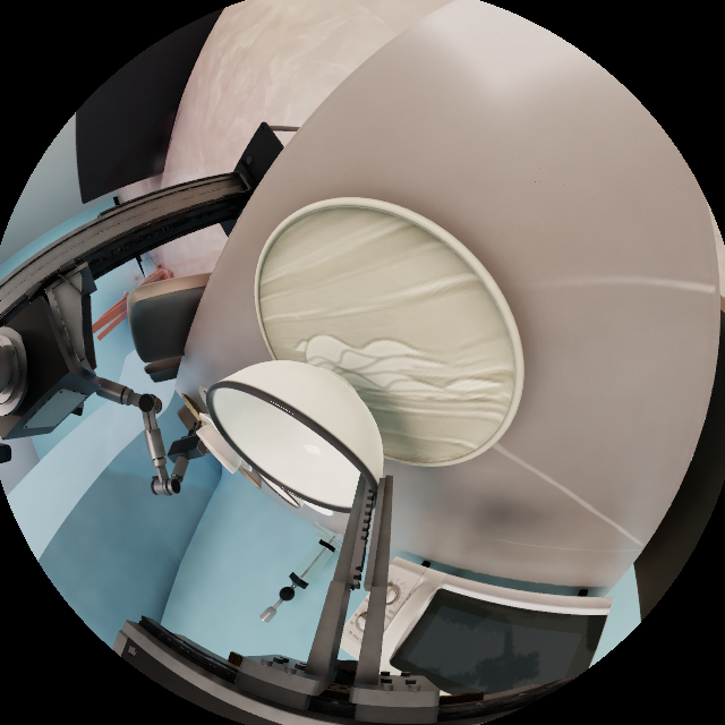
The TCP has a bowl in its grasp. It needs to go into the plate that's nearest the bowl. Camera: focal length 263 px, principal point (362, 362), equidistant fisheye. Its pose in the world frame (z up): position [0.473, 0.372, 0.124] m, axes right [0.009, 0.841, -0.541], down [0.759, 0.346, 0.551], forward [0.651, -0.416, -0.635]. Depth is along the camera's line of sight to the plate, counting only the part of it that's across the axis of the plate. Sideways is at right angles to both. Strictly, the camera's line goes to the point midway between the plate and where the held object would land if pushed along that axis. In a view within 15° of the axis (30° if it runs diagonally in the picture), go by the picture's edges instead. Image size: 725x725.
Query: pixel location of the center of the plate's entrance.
(356, 365)

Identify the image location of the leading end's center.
(329, 394)

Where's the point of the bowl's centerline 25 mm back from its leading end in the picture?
(311, 420)

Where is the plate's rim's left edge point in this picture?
(259, 268)

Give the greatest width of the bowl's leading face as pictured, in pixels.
70

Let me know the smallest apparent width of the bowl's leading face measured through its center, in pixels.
41

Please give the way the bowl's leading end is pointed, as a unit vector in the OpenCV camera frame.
[0.38, -0.59, 0.72]

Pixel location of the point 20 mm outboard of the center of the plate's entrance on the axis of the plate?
(337, 383)

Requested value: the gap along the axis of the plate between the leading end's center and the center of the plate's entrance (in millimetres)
16

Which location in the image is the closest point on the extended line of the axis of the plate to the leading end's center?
(341, 379)

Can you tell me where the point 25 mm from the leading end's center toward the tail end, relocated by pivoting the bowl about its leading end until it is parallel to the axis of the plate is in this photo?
(305, 418)

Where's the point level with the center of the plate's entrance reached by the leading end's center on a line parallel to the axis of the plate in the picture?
(342, 381)

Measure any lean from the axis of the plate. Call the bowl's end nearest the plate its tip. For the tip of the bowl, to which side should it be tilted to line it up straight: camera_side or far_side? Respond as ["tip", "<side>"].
["tip", "camera_side"]

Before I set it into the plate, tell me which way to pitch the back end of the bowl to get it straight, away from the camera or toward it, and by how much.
Away from the camera by 7°

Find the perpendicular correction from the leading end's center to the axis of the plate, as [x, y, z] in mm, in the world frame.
[-21.1, 12.5, 0.0]

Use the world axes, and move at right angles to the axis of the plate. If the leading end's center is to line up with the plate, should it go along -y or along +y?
+y

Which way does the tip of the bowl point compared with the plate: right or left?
Left

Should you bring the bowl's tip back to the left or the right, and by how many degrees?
The right, 8°

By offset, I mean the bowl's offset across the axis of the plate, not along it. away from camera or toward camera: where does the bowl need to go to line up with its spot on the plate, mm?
toward camera, 25 mm

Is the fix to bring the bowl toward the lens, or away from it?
Toward the lens, 25 mm.

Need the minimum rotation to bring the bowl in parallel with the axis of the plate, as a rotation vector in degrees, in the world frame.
[10, 1, 0]

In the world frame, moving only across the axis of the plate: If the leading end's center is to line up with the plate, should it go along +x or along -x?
-x

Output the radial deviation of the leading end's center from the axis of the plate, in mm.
25
